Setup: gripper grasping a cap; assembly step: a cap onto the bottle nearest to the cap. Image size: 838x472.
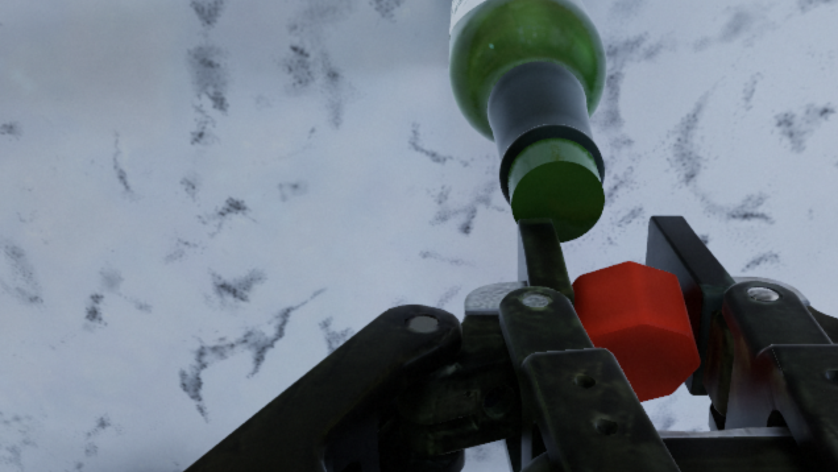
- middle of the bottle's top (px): [558, 203]
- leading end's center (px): [620, 307]
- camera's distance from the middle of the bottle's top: 16.6 cm
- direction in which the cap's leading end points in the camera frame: [0.00, -0.67, 0.74]
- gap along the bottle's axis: 2.69 cm
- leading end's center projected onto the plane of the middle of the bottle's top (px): [597, 234]
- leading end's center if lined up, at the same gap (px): [574, 273]
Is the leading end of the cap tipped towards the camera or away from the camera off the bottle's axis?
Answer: towards
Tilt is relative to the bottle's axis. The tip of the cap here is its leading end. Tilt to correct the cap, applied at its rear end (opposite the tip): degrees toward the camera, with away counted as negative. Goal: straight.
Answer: 10°
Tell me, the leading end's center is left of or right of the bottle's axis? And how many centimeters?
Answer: 0.65 cm right
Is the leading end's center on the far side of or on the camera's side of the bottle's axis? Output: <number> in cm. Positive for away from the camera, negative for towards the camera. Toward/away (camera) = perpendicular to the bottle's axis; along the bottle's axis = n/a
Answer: 1.03
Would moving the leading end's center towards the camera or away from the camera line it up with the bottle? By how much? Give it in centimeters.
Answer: 1.03 cm towards
